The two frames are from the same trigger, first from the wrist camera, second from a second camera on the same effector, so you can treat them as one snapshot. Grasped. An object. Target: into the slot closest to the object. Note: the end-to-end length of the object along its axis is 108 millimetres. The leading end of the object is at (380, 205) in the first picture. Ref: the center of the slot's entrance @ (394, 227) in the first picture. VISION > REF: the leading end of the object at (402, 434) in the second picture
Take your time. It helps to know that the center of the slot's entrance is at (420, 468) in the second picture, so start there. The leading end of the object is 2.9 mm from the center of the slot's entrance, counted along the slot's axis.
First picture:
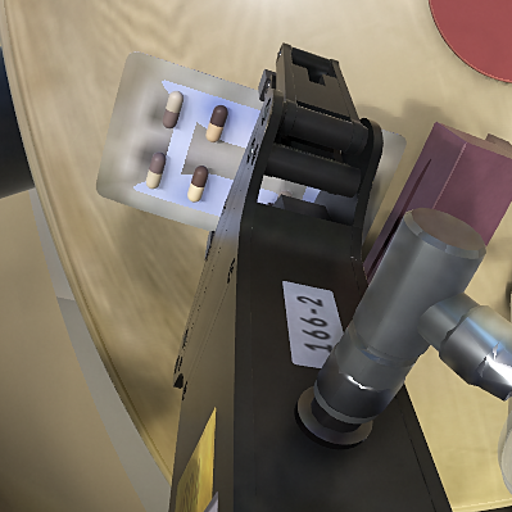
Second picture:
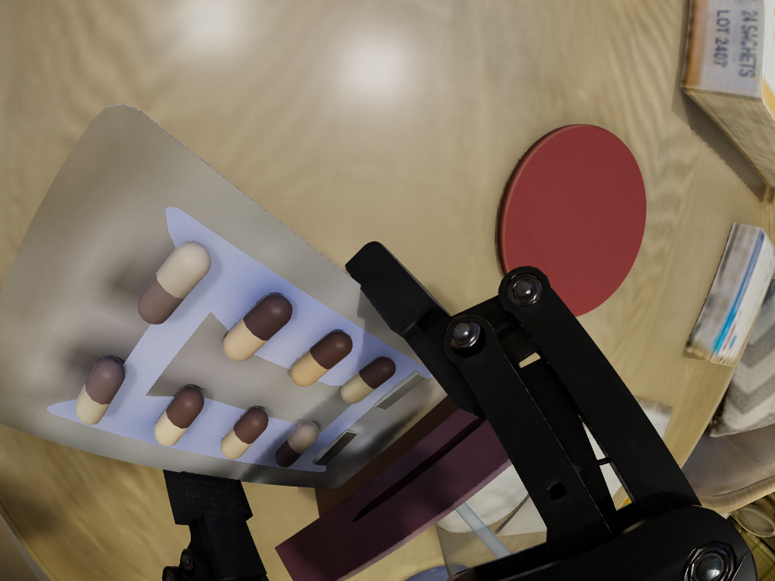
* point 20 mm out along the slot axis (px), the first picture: (349, 216)
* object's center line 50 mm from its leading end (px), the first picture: (259, 172)
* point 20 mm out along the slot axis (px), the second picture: (395, 470)
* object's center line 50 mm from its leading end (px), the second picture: (288, 404)
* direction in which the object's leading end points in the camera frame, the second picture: [0.51, 0.42, 0.75]
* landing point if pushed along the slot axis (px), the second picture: (406, 435)
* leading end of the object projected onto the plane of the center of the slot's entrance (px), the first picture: (386, 206)
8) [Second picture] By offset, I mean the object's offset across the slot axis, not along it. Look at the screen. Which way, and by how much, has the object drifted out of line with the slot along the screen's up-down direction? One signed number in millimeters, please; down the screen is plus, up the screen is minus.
-10.5 mm
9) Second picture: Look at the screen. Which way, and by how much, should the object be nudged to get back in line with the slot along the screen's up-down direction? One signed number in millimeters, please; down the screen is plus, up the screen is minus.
+10.5 mm
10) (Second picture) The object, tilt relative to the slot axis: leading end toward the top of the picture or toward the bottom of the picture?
down
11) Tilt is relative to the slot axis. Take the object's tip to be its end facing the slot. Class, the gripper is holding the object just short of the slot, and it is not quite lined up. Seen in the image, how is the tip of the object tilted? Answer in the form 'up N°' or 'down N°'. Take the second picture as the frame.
down 3°
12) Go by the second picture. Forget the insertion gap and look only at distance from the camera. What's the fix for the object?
Move it toward the camera.
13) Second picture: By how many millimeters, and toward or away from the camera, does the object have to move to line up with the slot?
5.5 mm toward the camera.
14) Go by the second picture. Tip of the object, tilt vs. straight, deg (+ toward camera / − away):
7°
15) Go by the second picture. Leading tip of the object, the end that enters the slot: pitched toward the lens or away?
Toward the lens
